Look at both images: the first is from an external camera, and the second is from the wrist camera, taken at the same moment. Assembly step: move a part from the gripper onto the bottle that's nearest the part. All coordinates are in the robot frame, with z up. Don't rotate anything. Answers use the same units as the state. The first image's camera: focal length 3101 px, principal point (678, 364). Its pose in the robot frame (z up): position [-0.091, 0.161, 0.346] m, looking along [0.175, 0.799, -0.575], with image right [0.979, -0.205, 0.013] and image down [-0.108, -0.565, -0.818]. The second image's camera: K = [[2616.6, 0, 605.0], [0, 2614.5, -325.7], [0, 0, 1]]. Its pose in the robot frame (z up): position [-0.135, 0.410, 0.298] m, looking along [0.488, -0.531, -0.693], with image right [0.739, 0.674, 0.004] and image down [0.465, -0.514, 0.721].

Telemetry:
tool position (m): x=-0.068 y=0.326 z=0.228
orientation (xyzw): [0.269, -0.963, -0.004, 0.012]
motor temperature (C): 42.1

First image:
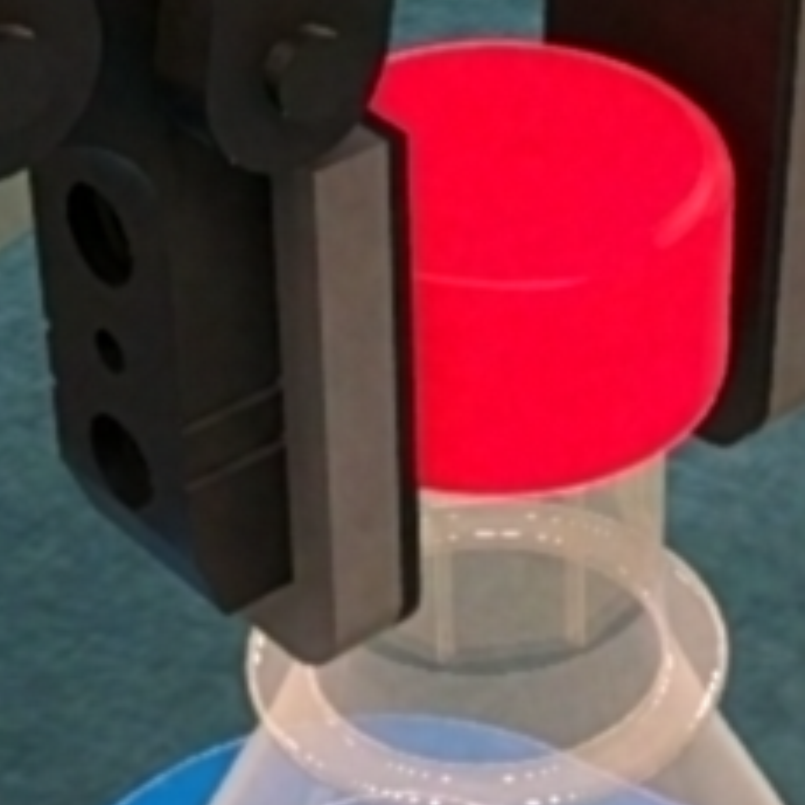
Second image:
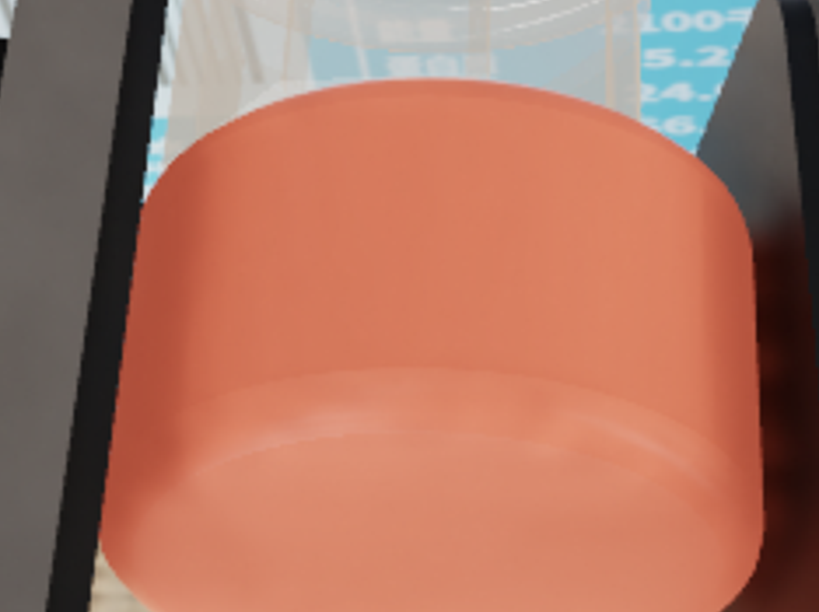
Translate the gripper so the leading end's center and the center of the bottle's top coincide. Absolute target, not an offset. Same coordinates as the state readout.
x=-0.069 y=0.325 z=0.227
